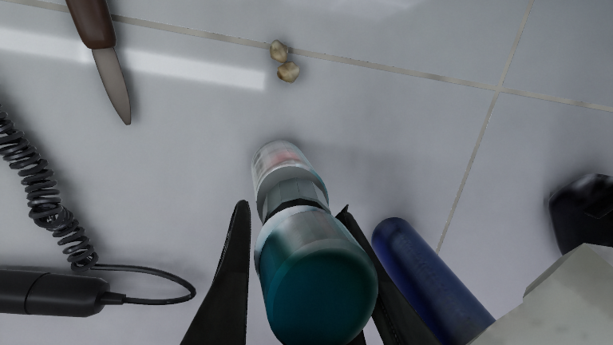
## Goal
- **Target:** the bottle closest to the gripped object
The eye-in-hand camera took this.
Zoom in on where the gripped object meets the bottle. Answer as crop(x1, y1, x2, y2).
crop(210, 165, 390, 345)
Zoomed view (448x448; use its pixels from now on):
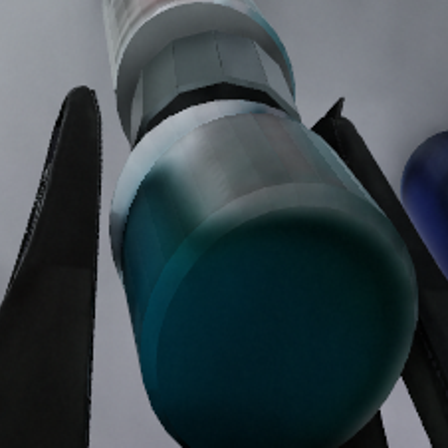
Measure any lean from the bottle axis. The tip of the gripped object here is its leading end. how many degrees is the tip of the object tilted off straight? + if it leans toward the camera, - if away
-2°
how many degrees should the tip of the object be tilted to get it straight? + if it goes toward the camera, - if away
+2°
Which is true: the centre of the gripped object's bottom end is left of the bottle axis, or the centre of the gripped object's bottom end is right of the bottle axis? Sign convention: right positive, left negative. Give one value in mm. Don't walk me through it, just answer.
-1
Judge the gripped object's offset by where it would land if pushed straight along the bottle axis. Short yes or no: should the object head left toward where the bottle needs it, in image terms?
No
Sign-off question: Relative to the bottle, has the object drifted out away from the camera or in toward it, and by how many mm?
Out away from the camera, 1 mm
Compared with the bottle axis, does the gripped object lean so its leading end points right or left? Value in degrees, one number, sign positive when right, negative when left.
-6
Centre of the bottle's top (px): (220, 156)
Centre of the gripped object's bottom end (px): (228, 233)
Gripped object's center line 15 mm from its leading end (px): (252, 302)
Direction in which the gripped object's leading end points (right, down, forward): [-0.22, -0.30, 0.93]
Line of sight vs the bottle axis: 32°
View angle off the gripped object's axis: 37°
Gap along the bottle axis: 19 mm
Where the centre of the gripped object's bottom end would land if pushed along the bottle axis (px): (216, 161)
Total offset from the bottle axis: 1 mm
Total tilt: 6°
